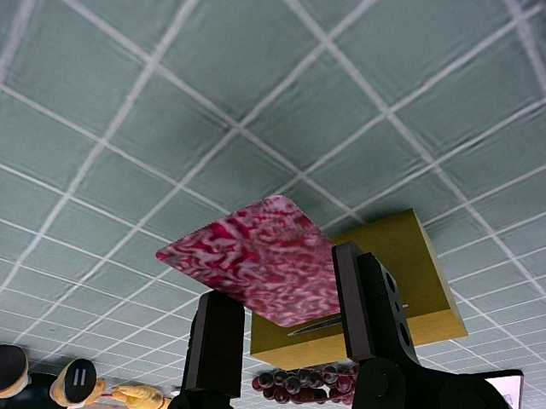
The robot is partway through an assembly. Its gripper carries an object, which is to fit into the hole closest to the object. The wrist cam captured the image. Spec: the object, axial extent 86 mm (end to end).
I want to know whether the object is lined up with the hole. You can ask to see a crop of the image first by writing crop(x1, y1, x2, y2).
crop(200, 100, 490, 390)
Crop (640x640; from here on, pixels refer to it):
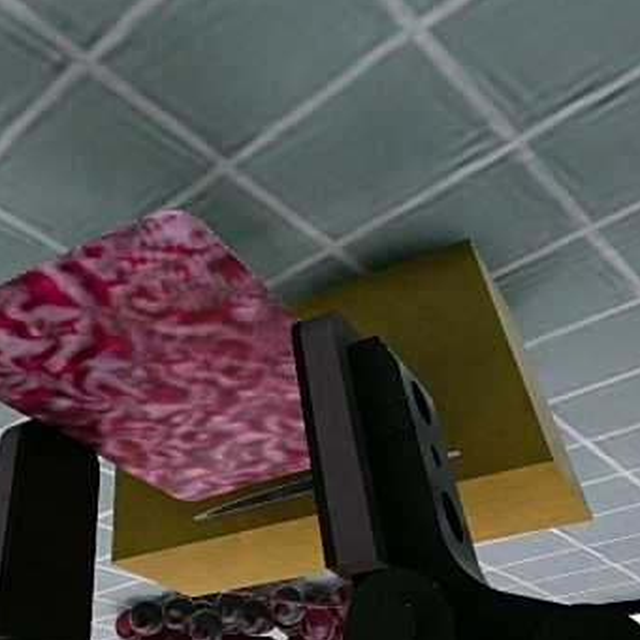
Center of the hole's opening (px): (314, 483)
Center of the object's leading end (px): (295, 473)
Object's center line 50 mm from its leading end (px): (163, 379)
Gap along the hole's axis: 9.1 mm
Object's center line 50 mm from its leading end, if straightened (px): (165, 378)
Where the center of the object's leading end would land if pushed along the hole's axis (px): (313, 486)
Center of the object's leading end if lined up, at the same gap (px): (296, 470)

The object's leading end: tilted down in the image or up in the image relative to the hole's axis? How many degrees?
0°

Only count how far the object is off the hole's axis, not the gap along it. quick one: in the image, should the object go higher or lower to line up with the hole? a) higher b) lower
a
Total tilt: 0°
